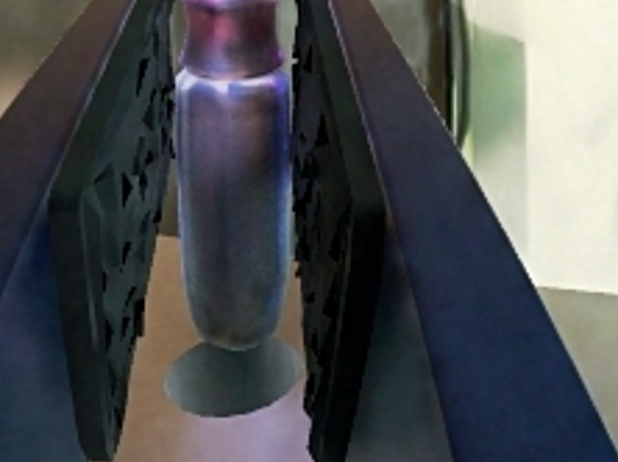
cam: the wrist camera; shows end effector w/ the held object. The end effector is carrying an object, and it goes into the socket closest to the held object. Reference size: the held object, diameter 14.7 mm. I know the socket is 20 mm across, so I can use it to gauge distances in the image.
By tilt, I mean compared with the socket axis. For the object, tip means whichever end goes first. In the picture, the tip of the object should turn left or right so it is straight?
right
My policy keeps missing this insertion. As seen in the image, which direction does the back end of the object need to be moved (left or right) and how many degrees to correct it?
Left, 8 degrees
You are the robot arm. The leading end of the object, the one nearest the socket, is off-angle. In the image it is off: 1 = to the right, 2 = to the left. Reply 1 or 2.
2
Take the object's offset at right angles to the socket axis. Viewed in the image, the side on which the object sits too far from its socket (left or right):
Right
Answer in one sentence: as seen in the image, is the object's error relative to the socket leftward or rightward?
Its error is rightward.
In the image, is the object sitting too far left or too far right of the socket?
Right
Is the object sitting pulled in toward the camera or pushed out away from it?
Pushed out away from the camera, 2 mm.
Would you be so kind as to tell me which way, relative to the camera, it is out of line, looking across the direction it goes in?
Away from the camera
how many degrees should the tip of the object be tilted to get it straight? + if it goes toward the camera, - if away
+3°
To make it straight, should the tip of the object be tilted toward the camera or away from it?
The tip should be tilted 3° toward the camera.
